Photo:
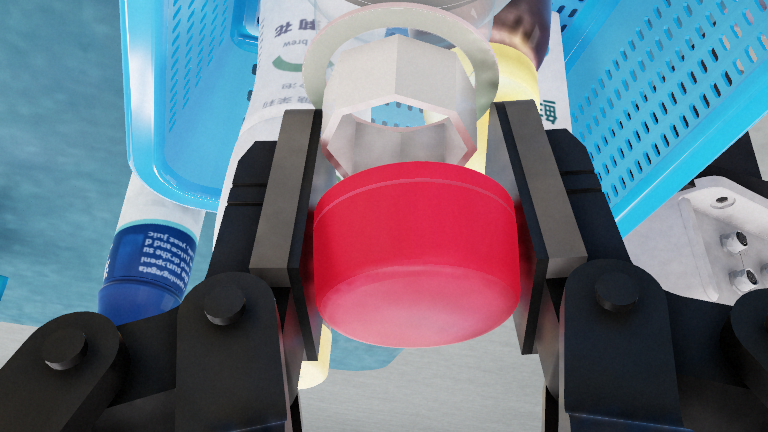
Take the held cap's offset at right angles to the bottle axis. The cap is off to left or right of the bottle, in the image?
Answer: Right
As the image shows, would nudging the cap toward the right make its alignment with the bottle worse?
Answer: Yes
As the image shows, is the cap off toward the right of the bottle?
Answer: Yes
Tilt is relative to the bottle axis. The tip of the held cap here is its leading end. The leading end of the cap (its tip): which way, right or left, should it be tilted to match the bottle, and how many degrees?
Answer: Right, 4°
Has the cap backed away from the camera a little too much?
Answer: Yes
